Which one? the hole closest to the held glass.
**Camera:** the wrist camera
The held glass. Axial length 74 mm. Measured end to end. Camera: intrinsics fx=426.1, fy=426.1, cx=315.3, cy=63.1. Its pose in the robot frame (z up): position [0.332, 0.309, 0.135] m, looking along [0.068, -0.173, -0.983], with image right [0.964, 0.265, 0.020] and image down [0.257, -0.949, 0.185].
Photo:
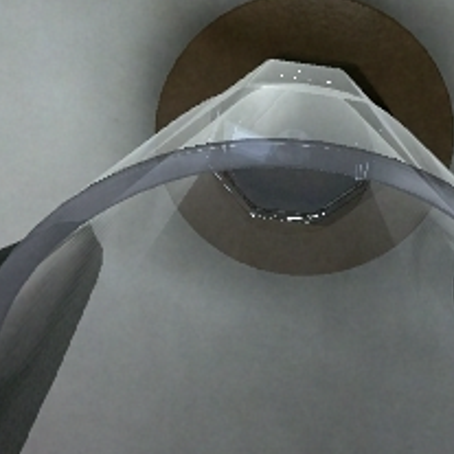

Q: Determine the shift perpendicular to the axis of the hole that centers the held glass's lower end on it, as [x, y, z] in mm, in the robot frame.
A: [3.4, 0.1, 0.0]

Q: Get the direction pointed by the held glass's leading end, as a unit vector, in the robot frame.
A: [-0.01, 0.03, -1.00]

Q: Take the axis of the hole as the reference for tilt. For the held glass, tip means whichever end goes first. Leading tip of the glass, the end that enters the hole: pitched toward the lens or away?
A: Toward the lens

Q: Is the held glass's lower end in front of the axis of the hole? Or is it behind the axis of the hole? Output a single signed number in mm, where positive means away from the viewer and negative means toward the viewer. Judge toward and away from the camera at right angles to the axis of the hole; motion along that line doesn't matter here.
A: -1

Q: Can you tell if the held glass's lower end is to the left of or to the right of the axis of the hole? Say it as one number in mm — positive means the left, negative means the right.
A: 3

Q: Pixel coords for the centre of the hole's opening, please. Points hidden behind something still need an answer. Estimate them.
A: (305, 143)

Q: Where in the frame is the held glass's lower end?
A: (293, 145)

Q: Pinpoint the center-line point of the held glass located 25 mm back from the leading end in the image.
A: (290, 191)

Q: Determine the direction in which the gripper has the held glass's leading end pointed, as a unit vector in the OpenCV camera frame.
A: [-0.02, -0.22, 0.98]

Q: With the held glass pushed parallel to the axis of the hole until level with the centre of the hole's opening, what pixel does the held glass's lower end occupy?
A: (294, 140)

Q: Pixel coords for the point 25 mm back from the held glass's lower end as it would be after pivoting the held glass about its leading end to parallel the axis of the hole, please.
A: (290, 188)
